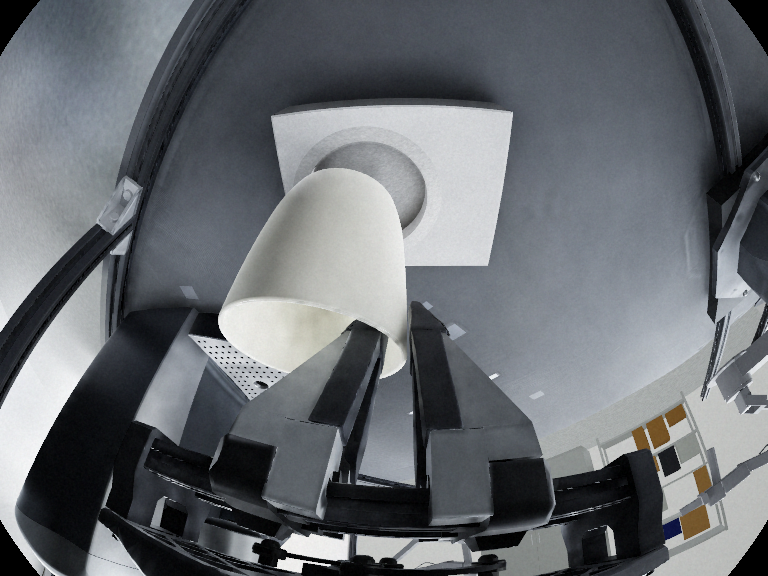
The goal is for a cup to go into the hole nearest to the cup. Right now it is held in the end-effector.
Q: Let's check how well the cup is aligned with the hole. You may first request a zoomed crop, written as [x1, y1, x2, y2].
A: [210, 70, 560, 420]
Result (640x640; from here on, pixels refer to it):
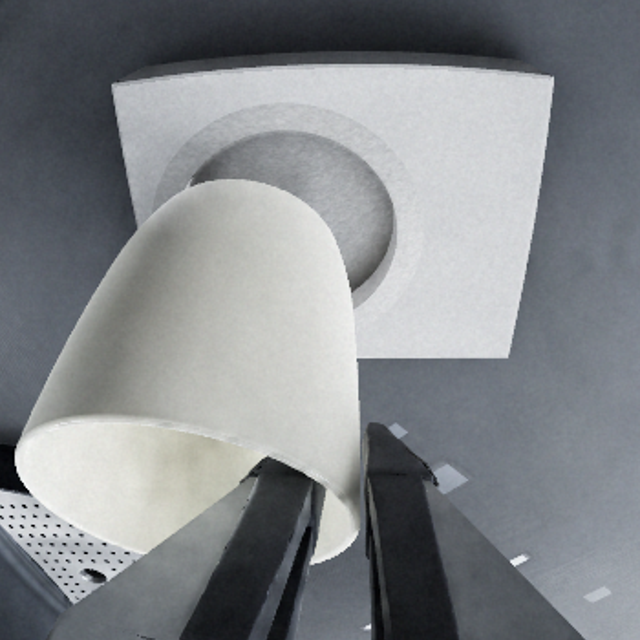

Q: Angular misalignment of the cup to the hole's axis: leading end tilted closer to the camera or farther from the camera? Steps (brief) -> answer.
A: If it were straight, the cup would be seen about 28° from end-on
It's seen about 42° from end-on
Its rear end leans 42 - 28 = 14° farther from the camera, so its leading end points closer to the camera
Answer: Closer

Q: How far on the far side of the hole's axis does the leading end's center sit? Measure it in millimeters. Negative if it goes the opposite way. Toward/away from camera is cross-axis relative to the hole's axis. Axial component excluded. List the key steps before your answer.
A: Leading end at (243, 255), hole at (285, 237)
Gap along the axis ≈ 6.7 mm
Pushed straight in, it lands at (246, 246)
Its miss has a component of 16.9 px farther from the camera
Scale that way ≈ 2.76 px/mm
Offset = 16.9 / 2.76 = 6.1 mm
Answer: 6.1

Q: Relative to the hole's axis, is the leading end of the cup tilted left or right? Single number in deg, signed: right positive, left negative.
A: 0
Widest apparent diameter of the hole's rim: 221 px
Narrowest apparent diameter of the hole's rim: 196 px
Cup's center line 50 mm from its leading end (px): (211, 383)
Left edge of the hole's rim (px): (177, 216)
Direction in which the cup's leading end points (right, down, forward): [0.08, -0.82, 0.57]
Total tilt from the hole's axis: 14°
